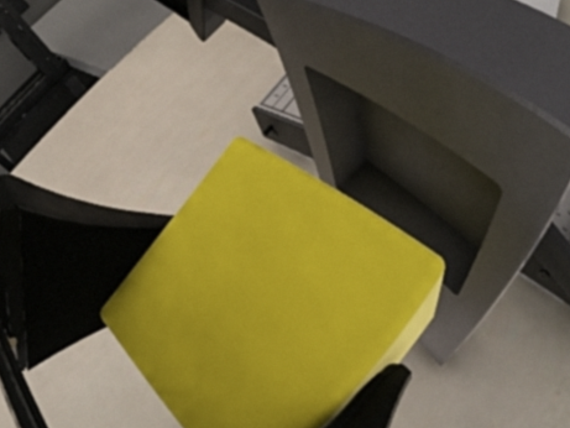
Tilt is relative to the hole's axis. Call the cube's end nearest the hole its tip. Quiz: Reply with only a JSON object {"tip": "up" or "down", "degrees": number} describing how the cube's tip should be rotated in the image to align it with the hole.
{"tip": "down", "degrees": 11}
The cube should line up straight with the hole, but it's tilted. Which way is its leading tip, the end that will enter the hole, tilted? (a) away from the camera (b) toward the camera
b
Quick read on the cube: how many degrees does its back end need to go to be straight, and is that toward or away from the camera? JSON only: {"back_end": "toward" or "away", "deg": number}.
{"back_end": "toward", "deg": 6}
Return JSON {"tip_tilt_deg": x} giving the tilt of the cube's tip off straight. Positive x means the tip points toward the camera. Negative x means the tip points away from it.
{"tip_tilt_deg": 6}
